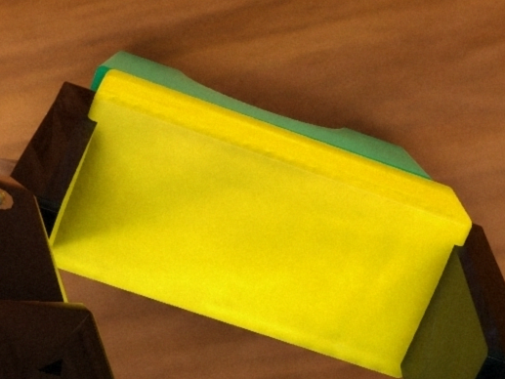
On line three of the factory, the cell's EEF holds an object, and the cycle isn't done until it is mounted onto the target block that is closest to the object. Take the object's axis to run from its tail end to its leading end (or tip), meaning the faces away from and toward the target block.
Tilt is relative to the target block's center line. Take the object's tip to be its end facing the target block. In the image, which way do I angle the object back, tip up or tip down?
Tip down

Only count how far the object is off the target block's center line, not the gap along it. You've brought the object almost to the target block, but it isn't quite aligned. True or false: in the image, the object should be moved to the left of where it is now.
True
